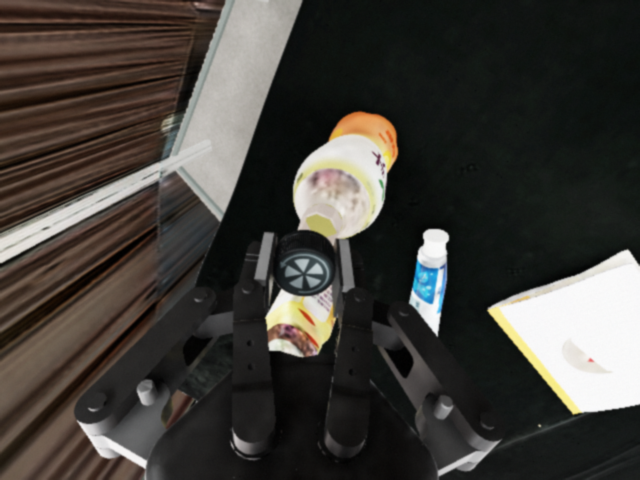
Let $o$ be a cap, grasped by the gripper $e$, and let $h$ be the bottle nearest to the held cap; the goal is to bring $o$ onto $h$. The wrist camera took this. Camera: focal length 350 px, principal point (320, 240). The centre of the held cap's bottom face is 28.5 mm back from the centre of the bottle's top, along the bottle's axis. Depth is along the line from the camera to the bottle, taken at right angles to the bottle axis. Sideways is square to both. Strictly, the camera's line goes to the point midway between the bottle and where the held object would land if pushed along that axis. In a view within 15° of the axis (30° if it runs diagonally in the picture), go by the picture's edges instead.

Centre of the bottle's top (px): (318, 231)
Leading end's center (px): (304, 254)
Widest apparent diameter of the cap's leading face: 60 px
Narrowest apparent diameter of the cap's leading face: 48 px
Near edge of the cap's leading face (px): (316, 231)
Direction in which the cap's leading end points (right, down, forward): [-0.01, -0.55, 0.84]
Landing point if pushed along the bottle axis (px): (318, 229)
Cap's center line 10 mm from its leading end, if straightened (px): (299, 265)
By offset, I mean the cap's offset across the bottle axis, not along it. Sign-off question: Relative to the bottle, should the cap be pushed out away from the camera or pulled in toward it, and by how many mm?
Out away from the camera, 1.4 mm
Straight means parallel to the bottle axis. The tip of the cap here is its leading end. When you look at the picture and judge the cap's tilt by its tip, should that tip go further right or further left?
The tip should go further right.
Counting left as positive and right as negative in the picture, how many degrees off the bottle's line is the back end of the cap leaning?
-15°
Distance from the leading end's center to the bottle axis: 1.4 mm
